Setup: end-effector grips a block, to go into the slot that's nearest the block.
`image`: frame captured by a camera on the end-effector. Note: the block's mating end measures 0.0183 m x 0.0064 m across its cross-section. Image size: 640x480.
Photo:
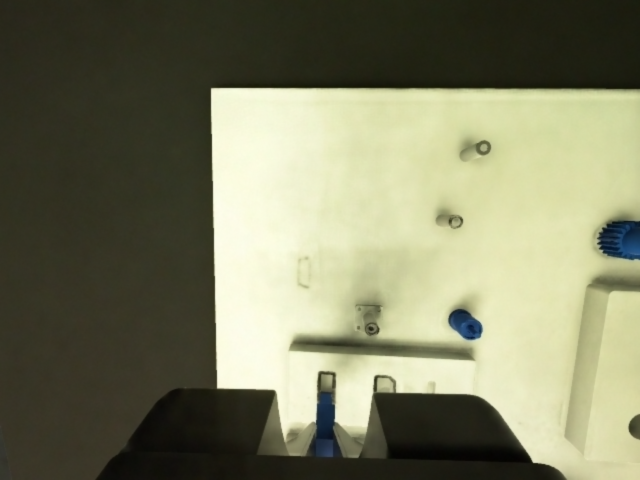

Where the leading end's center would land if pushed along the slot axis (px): [326, 385]
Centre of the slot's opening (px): [326, 388]
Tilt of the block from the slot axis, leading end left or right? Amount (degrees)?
1 degree left
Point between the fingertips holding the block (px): [323, 429]
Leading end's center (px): [325, 407]
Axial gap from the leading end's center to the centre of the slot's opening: 19 mm
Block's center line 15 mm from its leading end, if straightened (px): [324, 429]
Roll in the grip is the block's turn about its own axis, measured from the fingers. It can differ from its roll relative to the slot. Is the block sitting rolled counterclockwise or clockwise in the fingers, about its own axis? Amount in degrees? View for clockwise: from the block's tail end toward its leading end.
2 degrees clockwise
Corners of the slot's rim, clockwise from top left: [320, 374], [332, 374], [331, 402], [320, 402]
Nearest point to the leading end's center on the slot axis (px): [325, 411]
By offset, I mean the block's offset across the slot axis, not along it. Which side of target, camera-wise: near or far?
Near.
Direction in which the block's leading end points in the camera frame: [0.04, -0.09, 1.00]
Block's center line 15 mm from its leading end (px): [324, 428]
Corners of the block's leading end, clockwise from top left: [320, 391], [331, 392], [330, 422], [319, 422]
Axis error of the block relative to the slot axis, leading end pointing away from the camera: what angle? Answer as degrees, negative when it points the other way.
1
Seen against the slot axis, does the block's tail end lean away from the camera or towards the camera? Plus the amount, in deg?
1 degree towards
